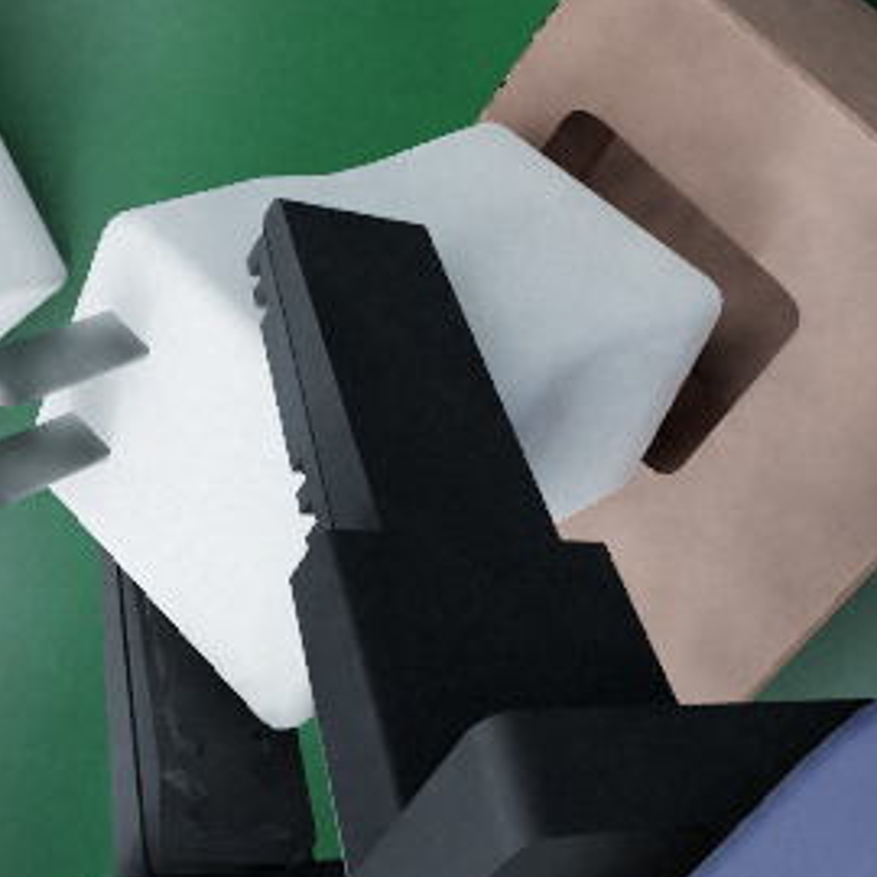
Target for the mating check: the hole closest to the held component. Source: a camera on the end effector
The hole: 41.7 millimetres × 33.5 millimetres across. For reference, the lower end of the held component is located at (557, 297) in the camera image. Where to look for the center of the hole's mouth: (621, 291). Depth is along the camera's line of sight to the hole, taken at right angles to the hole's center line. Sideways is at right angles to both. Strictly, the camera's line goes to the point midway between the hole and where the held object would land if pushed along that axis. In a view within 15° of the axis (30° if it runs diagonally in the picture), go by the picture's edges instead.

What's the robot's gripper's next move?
Tilt the held component's rear end 3° closer to the camera, pivoting on its leading end. Twist it 9° clockwise, as seen from its rear end. Shift the held component 3.3 mm down in the image and 3.4 mm closer to the camera. Then guide it straight in.
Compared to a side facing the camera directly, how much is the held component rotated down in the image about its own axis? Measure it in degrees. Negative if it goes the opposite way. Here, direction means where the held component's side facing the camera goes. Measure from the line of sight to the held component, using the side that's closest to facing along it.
-33
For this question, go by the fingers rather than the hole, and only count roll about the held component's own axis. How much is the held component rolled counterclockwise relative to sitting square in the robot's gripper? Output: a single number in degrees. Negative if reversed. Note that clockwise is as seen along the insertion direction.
8
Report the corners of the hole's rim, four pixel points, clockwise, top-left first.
(577, 97), (812, 312), (665, 486), (455, 272)
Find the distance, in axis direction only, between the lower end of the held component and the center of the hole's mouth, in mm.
9.4
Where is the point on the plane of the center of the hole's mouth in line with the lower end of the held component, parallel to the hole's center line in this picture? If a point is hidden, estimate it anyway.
(591, 279)
